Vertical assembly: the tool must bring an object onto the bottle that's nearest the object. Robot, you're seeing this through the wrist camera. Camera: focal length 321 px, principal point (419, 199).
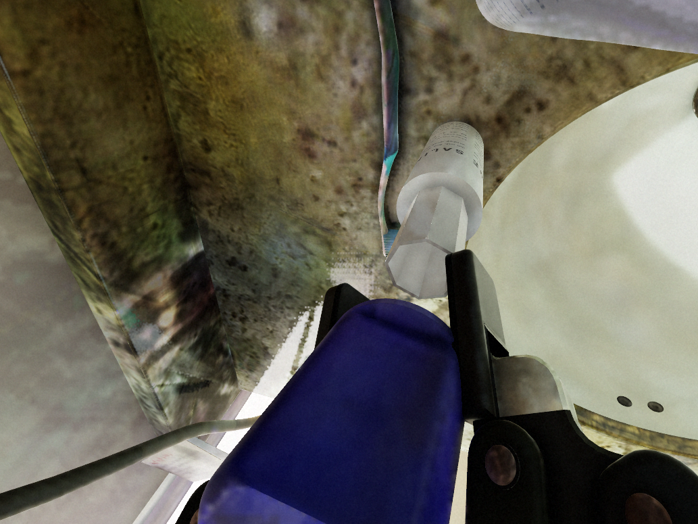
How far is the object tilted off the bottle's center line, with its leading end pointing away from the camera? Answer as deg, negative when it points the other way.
+13
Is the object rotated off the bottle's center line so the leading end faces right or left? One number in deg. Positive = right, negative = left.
+7
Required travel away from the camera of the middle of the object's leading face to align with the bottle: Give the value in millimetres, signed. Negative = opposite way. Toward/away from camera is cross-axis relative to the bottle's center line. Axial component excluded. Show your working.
Leading end at (396, 365), bottle at (422, 270)
Gap along the axis ≈ 27.2 mm
Pushed straight on, it lands at (417, 286)
Its miss has a component of 16.3 px away from the camera
Scale that way ≈ 2.48 px/mm
Offset = 16.3 / 2.48 = 6.6 mm
So: -6.6
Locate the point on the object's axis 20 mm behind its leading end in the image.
(361, 443)
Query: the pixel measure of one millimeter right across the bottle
3.3
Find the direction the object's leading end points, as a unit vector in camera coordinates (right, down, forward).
[0.24, -0.21, 0.95]
